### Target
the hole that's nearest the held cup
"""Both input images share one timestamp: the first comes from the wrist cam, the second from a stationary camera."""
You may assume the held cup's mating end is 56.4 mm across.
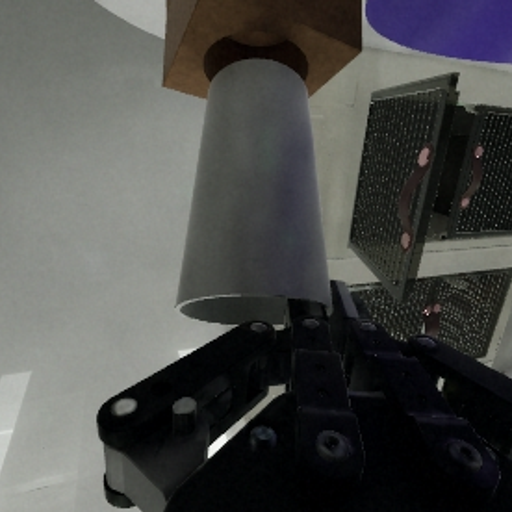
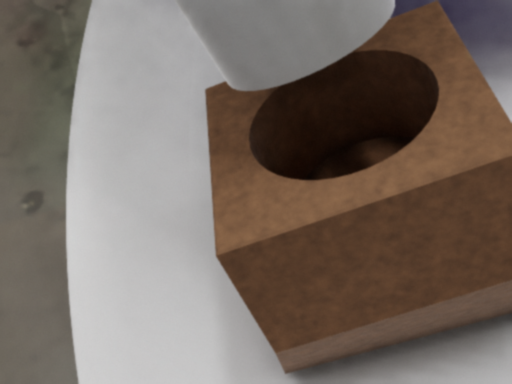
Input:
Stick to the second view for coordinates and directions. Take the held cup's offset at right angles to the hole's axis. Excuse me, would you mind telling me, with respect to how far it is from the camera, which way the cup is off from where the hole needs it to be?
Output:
Too far from the camera
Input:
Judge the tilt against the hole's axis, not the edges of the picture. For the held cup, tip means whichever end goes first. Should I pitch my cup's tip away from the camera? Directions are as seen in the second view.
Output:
Yes.
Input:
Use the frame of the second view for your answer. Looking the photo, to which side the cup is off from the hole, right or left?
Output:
Left
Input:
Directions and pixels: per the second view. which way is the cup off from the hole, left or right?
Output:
left
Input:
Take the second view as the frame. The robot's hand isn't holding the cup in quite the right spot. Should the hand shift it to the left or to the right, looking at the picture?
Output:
It should shift it to the right.
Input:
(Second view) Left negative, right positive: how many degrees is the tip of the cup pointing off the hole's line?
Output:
4°
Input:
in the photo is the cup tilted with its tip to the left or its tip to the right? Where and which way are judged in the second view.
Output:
right
